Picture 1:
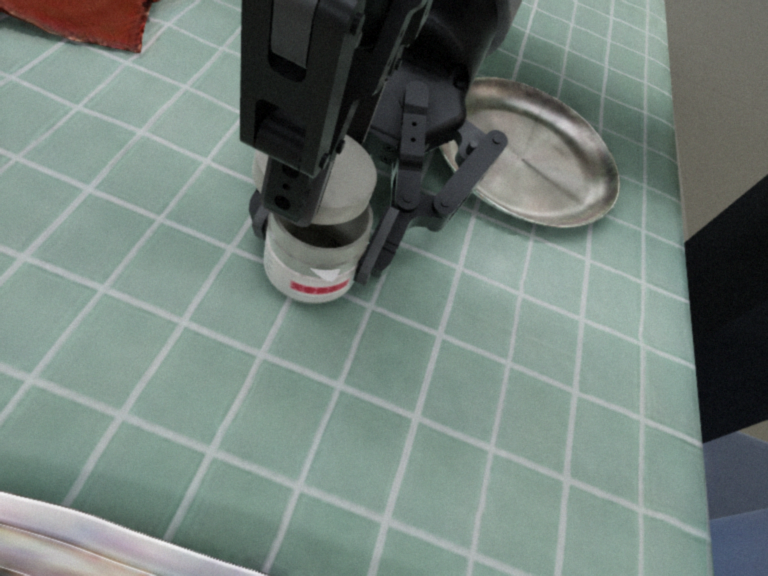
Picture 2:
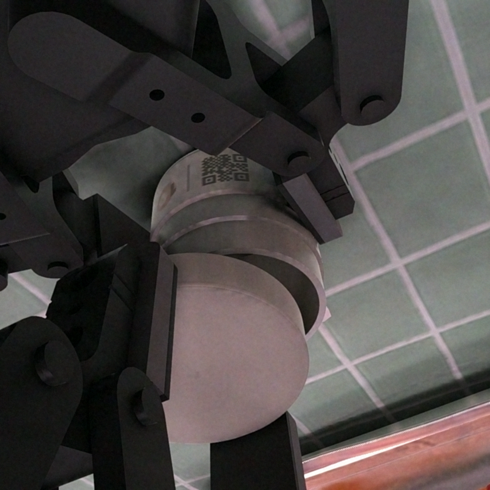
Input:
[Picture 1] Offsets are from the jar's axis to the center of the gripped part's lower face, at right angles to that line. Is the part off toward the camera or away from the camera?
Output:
away from the camera
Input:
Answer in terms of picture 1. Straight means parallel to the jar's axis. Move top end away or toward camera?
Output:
toward
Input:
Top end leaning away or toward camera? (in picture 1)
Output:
away
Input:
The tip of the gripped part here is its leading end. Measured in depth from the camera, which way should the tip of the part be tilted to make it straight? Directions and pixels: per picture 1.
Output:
Away from the camera
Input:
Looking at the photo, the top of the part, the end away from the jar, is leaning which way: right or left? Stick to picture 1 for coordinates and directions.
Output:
right
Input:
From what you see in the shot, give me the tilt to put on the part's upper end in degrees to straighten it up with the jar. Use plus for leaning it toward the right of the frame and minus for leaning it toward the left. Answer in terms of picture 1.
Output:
-4°
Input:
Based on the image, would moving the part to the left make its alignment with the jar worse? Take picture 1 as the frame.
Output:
Yes
